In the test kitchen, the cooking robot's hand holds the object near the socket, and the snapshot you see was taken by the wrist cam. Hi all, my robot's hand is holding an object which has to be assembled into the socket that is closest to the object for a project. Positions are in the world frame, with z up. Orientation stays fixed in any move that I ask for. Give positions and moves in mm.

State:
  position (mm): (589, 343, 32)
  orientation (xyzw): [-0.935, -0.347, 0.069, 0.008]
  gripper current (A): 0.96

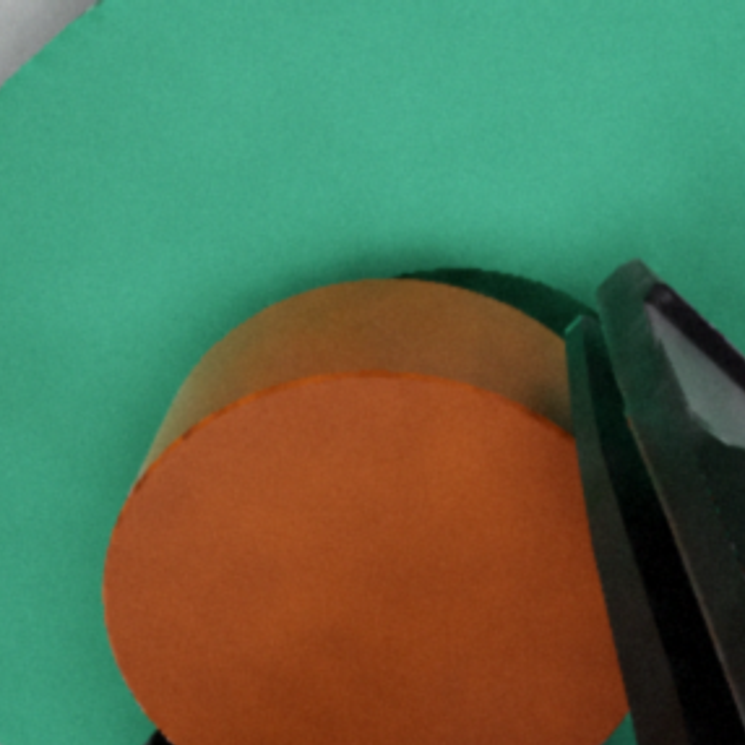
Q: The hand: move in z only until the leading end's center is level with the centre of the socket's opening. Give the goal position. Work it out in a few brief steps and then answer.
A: Now at (589, 343, 32)
Move by (0, 0, -8)
x: 589 + 0 = 589
y: 343 + 0 = 343
z: 32 - 8 = 24
So: (589, 343, 24)
